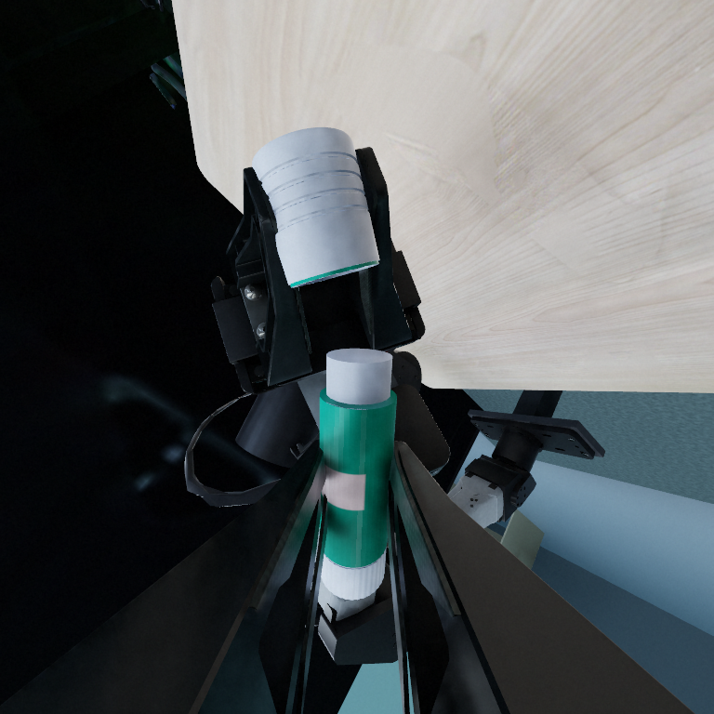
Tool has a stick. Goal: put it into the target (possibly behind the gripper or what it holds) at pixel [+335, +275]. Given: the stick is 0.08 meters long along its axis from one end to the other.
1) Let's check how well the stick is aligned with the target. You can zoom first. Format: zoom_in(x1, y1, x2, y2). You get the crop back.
zoom_in(160, 170, 590, 600)
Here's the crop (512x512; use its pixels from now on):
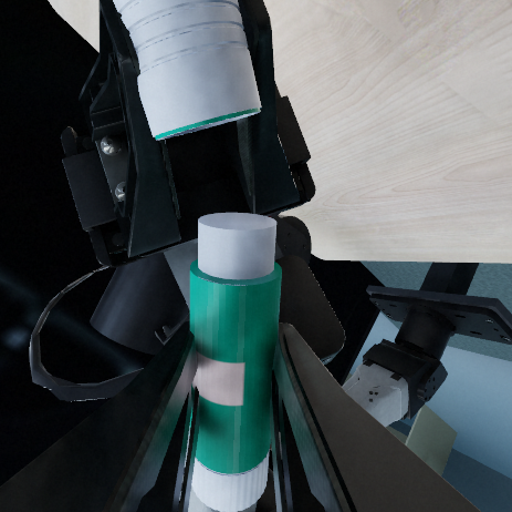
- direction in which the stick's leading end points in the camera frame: [0.03, -0.97, -0.23]
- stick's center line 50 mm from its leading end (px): (231, 390)
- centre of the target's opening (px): (208, 126)
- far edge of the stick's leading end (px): (235, 212)
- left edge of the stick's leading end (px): (198, 219)
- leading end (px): (237, 220)
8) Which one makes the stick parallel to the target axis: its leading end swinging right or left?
left
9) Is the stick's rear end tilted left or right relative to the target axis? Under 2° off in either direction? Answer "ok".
left
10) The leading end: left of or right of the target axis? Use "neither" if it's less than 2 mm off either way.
neither
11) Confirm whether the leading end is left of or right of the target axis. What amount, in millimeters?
right, 0.9 mm
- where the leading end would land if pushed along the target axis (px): (212, 125)
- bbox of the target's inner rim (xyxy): [162, 113, 254, 138]
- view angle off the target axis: 88.1°
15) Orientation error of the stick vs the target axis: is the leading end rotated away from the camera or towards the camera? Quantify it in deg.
away, 0.9°
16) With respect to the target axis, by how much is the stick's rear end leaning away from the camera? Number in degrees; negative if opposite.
-0.9
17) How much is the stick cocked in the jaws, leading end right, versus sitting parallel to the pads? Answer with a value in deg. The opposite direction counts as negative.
+1.0
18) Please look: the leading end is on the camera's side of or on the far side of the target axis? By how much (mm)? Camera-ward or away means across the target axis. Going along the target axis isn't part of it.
Can't tell exactly from this view: somewhere between 4.0 mm to the camera's side and 26.0 mm to the far side. A closer look or another angle would help.
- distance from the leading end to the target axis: 4.6 mm
